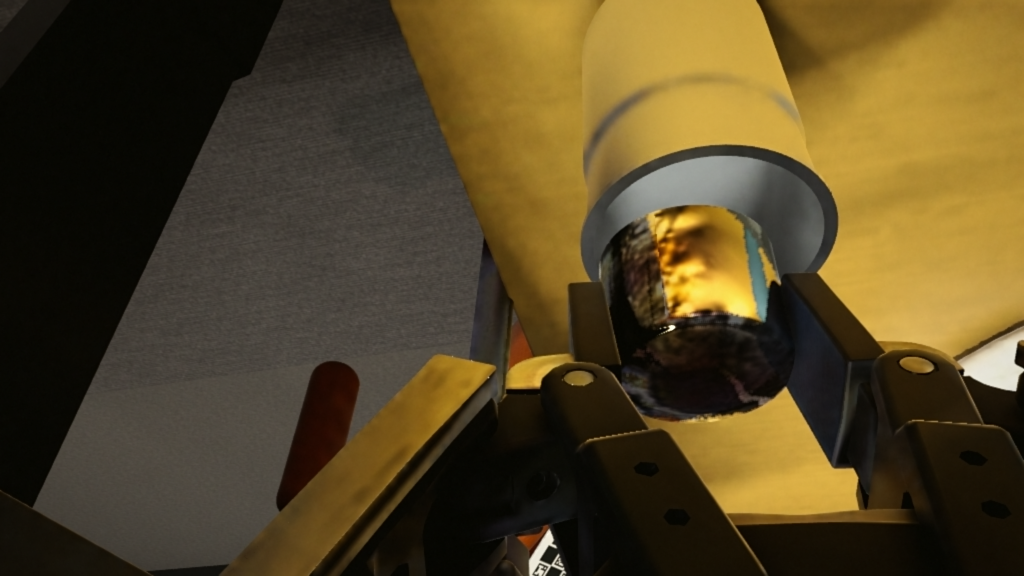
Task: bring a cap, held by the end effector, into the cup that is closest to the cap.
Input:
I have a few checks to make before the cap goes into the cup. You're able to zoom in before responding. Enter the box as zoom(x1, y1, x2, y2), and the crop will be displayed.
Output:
zoom(520, 0, 1020, 500)
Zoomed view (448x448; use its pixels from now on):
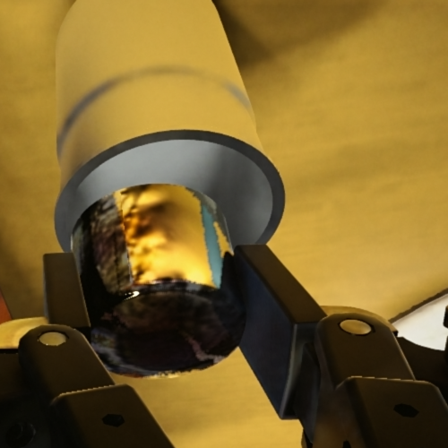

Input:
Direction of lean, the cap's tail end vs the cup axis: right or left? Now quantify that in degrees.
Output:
left, 0.6 deg

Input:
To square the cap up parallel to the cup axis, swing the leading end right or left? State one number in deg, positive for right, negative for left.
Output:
-0.6

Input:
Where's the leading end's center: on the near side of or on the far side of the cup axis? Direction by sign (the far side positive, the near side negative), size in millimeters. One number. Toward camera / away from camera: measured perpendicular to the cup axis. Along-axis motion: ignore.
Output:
-4

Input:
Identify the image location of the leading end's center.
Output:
[147, 235]

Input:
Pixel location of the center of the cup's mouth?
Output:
[166, 216]

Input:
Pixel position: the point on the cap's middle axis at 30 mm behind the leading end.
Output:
[160, 337]

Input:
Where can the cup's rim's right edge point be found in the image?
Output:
[272, 199]

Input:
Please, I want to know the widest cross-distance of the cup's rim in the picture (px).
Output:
208 px

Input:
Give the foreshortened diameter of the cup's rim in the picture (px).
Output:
141 px

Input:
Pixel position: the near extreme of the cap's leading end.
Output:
[137, 182]

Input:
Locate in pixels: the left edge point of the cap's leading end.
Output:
[72, 247]

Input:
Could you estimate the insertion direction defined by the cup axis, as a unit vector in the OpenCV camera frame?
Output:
[0.03, -0.74, 0.67]

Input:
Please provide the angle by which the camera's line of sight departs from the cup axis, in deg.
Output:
45.9 deg

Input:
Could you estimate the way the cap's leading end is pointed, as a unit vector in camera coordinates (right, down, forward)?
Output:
[0.04, -0.76, 0.65]

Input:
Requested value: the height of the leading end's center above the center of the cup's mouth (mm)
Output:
9 mm

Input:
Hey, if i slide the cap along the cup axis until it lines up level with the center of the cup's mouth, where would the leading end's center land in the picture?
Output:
[143, 208]
